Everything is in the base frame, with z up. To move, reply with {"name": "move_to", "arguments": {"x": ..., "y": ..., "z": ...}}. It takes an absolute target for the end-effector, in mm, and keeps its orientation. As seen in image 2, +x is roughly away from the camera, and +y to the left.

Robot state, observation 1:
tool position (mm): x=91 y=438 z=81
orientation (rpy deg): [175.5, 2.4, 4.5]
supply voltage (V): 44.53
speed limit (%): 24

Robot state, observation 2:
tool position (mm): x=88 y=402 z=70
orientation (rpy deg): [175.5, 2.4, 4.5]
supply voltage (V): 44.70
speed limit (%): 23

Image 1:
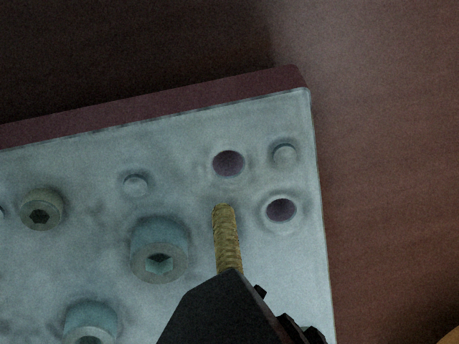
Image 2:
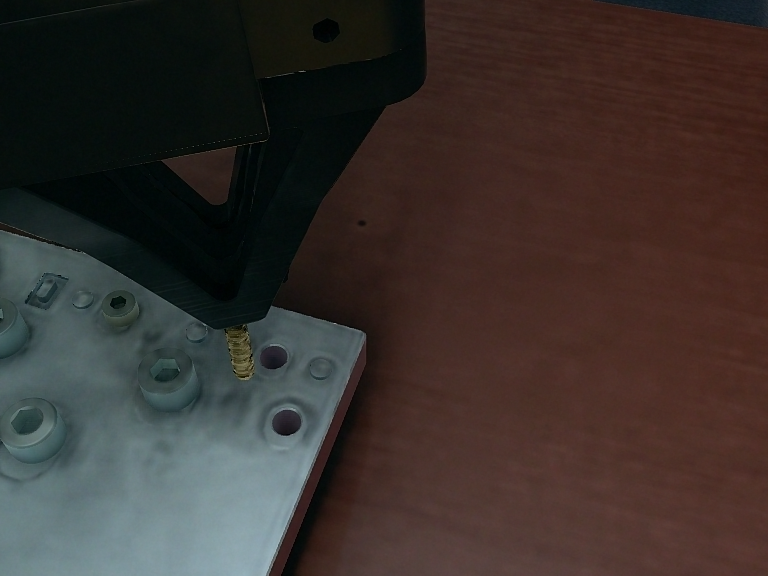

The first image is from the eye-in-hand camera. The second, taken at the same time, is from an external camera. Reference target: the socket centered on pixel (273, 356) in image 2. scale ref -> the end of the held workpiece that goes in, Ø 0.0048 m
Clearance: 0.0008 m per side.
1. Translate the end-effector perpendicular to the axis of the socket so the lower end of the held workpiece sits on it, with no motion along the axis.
{"name": "move_to", "arguments": {"x": 94, "y": 396, "z": 70}}

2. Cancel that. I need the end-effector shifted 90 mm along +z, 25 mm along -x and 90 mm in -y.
{"name": "move_to", "arguments": {"x": 63, "y": 312, "z": 160}}
